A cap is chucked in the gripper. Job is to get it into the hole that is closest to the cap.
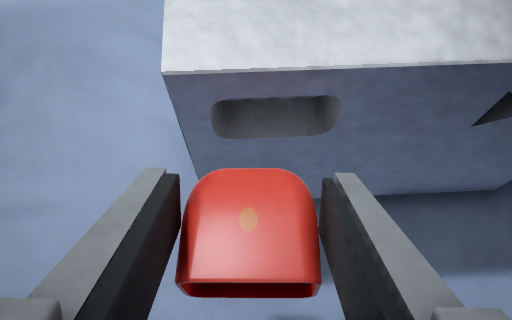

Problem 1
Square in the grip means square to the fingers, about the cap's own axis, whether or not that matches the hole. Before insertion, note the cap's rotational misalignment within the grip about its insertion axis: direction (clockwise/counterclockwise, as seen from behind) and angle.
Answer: Counterclockwise, 4°
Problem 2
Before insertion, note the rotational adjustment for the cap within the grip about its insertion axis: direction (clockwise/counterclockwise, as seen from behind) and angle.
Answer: Clockwise, 4°
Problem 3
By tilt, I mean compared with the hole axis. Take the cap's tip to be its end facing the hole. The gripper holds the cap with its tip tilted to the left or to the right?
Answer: The tip is tilted to the right.
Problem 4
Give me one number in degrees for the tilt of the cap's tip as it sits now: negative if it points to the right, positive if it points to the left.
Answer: -3°
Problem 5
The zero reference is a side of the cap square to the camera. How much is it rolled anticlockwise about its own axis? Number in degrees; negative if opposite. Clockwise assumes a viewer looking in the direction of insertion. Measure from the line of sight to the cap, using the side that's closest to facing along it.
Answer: 3
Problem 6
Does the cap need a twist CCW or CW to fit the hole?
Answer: It needs a 3° twist CW.
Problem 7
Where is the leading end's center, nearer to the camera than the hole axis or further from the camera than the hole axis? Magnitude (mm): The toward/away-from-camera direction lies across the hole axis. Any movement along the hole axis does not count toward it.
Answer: 5.7 mm nearer
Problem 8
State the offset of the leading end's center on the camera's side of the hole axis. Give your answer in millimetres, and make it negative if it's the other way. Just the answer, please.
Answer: 5.7
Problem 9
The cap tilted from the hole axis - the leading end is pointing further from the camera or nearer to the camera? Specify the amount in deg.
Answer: 7° further
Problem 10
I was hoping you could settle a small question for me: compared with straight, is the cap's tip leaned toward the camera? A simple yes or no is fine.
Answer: No
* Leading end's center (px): (251, 176)
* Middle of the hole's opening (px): (275, 119)
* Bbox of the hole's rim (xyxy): [207, 94, 347, 139]
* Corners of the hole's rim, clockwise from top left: (207, 99), (347, 94), (330, 135), (214, 139)
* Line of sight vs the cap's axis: 63°
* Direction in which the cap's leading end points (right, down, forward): [0.01, -0.87, 0.50]
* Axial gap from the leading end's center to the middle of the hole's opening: 17.7 mm
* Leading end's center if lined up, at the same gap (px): (280, 182)
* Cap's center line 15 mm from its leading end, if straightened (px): (254, 241)
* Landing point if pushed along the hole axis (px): (247, 109)
